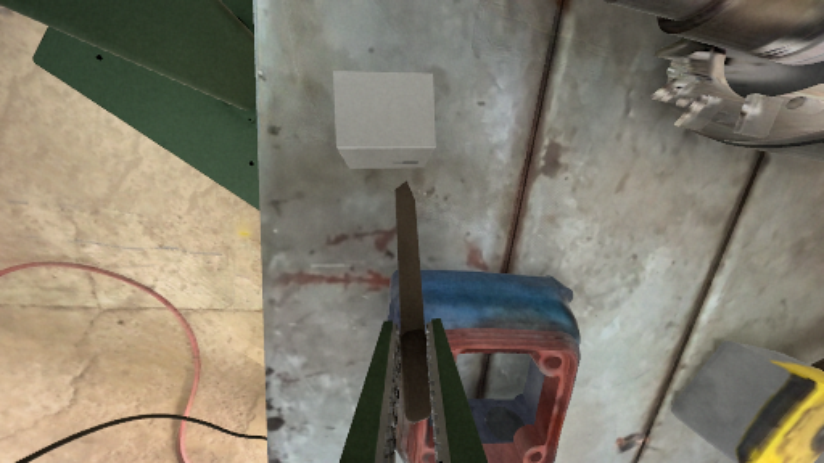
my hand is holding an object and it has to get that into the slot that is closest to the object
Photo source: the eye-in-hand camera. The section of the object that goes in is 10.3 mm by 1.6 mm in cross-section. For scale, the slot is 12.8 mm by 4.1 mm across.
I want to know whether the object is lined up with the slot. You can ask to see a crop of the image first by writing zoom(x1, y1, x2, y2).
zoom(360, 120, 530, 290)
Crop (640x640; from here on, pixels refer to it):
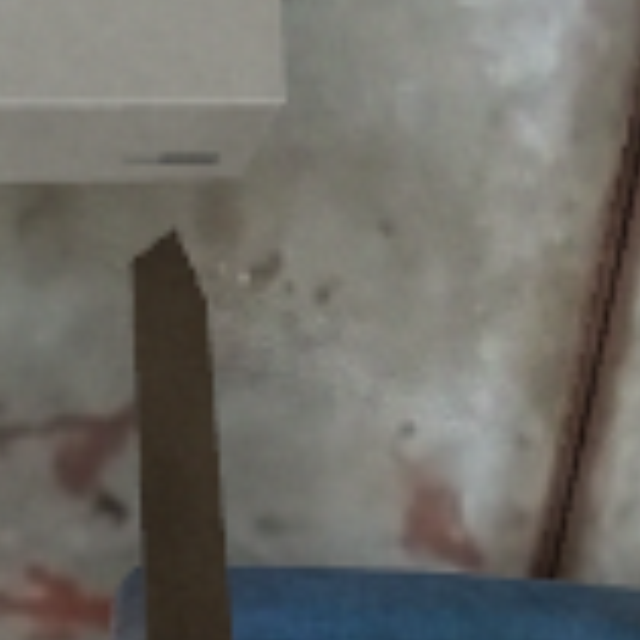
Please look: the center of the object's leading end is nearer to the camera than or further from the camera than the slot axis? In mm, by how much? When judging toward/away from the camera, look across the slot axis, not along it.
Can't tell exactly from this view: probably between 3 mm nearer and 10 mm further. A closer look or another angle would help.
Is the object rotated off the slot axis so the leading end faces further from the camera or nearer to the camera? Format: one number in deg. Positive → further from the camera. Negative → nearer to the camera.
-1
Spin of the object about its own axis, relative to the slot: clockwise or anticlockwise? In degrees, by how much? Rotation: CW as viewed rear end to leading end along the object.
Hard to tell from this view: probably between 47° clockwise and 9° clockwise. A closer look or another angle would help.
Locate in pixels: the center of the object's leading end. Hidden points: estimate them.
(167, 228)
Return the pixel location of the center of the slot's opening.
(168, 159)
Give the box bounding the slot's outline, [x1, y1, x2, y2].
[119, 154, 219, 164]
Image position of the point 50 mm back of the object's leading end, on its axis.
(188, 600)
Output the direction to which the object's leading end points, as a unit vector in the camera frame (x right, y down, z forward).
[-0.06, -1.00, -0.02]
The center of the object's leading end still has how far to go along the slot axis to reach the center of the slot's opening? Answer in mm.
8 mm
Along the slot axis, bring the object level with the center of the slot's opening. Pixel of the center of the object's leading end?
(165, 167)
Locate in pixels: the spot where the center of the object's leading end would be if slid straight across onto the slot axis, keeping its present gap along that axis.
(171, 223)
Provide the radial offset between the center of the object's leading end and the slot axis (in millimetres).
4 mm
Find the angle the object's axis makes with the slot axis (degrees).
1°
